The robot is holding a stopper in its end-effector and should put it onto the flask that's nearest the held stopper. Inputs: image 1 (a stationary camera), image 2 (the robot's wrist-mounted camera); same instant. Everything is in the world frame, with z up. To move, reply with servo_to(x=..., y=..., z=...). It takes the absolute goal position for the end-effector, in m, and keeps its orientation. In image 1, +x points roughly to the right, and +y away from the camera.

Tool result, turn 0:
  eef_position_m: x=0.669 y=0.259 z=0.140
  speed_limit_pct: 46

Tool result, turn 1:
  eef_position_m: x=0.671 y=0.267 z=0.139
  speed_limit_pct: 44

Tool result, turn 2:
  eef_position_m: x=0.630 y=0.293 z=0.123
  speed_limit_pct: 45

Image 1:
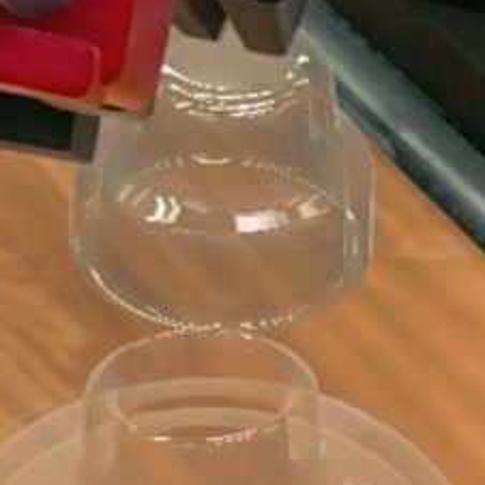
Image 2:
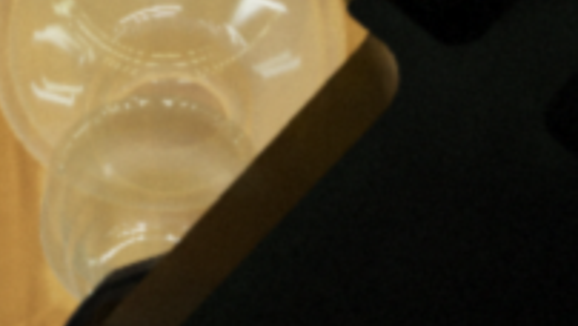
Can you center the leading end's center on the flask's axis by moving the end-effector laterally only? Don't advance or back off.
servo_to(x=0.627, y=0.292, z=0.123)
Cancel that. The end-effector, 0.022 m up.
servo_to(x=0.630, y=0.293, z=0.145)
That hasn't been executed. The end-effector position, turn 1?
x=0.671 y=0.267 z=0.139
